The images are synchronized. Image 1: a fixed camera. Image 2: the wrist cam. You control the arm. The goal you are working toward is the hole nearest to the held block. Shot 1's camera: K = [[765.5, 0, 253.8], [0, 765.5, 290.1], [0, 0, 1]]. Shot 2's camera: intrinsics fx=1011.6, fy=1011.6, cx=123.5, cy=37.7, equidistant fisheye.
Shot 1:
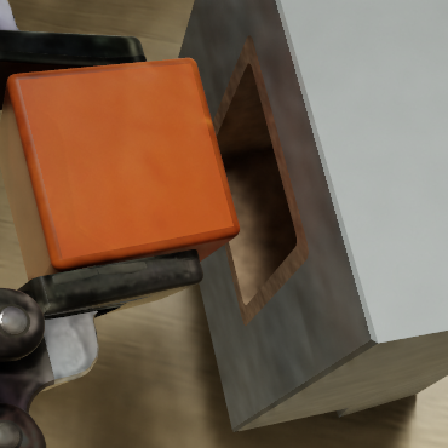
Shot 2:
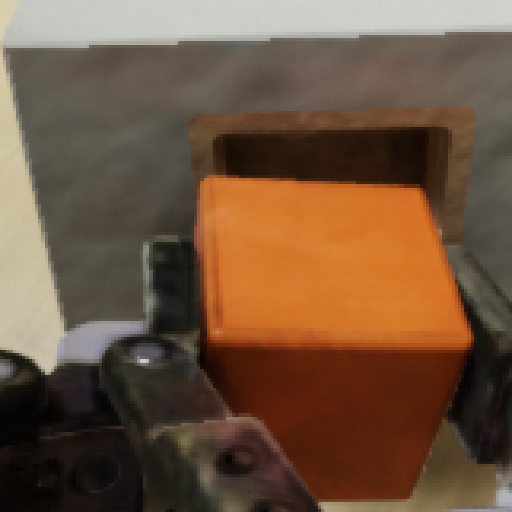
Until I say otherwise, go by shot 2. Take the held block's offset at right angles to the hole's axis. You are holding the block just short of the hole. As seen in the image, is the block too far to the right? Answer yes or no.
No

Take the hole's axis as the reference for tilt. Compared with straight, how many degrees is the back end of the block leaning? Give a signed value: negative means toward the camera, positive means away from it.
-3°

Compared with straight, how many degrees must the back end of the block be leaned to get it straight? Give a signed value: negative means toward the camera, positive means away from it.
+3°

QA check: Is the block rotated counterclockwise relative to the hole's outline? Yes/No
No

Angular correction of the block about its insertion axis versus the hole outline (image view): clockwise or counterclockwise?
counterclockwise

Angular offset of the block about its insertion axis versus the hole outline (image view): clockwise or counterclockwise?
clockwise

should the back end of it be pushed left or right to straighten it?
left

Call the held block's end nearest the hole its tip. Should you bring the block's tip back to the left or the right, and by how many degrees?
The right, 5°

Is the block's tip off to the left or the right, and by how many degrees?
The left, 5°
